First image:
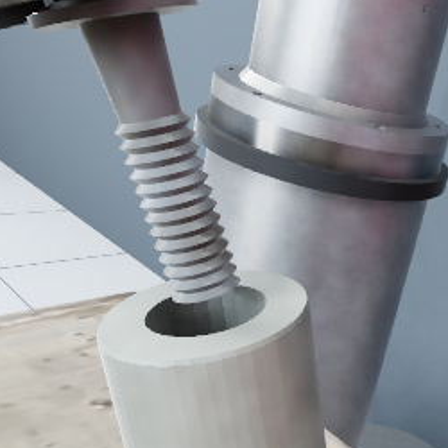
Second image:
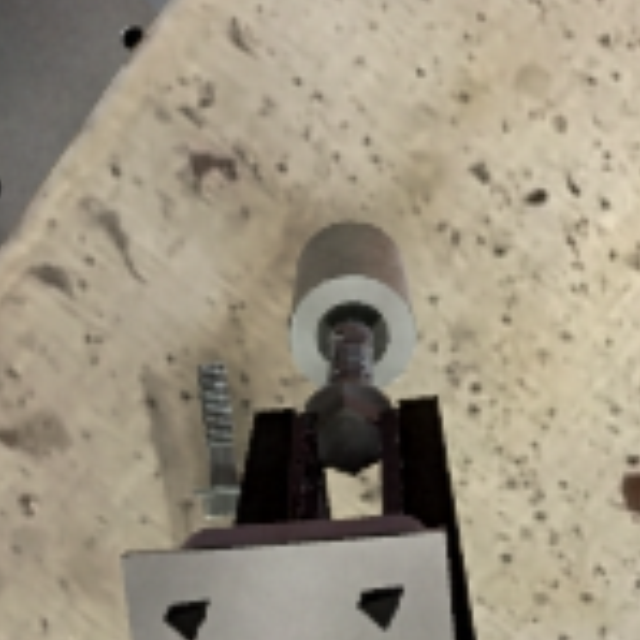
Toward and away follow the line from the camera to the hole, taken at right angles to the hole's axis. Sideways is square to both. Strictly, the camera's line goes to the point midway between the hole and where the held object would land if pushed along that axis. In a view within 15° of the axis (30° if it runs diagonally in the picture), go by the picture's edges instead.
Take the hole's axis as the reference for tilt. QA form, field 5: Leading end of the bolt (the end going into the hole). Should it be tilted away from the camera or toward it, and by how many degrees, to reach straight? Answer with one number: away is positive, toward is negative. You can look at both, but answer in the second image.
7.8°
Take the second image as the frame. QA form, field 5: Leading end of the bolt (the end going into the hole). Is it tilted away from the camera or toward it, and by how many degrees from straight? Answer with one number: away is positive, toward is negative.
-7.8°
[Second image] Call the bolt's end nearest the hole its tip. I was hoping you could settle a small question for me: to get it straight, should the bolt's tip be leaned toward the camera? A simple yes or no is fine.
No
